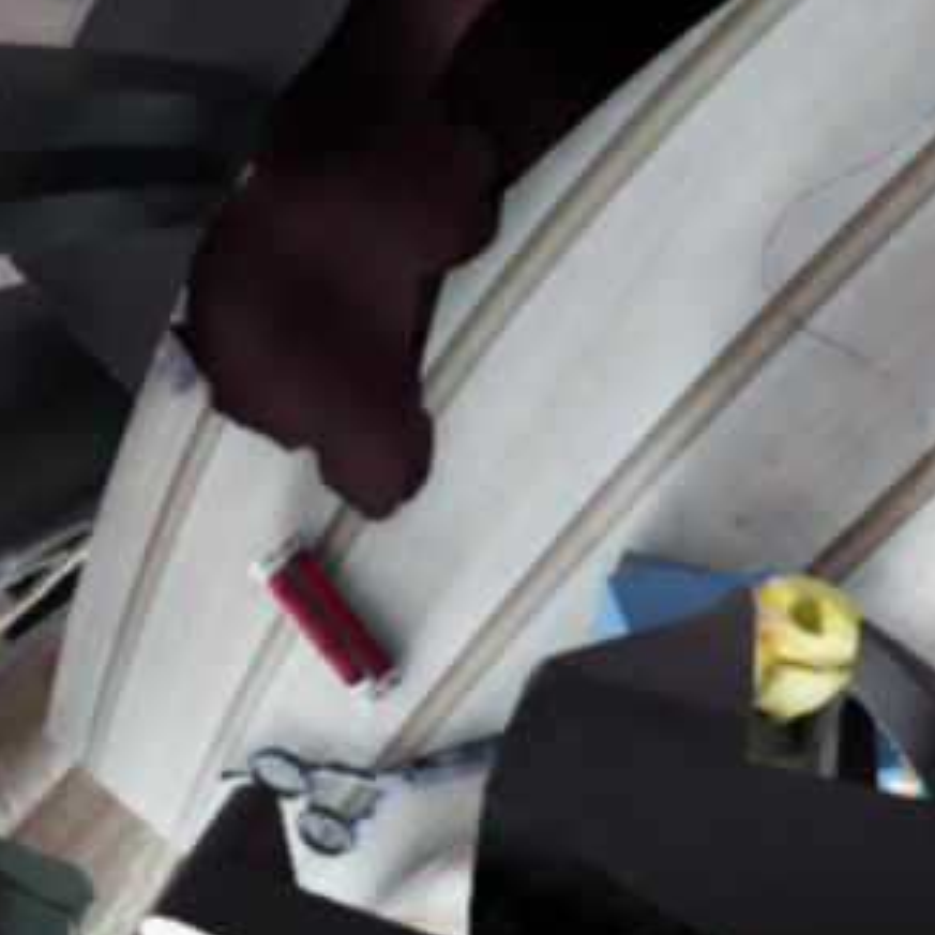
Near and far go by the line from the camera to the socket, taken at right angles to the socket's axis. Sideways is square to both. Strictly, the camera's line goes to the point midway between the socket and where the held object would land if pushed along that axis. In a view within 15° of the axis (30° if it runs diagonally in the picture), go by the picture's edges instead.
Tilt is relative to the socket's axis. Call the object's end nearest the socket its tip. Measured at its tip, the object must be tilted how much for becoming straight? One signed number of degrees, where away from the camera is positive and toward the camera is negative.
-3°
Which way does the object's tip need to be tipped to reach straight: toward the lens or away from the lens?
Toward the lens, by 3°.
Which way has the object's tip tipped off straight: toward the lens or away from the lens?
Away from the lens, by 3°.
